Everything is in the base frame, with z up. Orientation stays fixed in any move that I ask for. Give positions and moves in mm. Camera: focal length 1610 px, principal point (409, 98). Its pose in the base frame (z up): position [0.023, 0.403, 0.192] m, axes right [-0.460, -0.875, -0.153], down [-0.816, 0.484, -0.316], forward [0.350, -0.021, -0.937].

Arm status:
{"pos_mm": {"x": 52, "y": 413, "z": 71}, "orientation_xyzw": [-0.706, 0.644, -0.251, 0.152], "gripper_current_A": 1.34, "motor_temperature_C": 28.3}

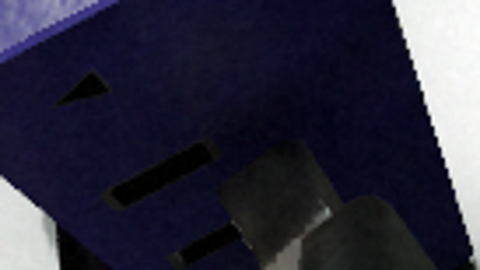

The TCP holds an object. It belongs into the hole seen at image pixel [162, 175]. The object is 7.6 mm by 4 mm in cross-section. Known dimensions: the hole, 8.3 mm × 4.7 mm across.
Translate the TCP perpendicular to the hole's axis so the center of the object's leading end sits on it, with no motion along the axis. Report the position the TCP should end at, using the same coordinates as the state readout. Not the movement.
{"x": 52, "y": 420, "z": 71}
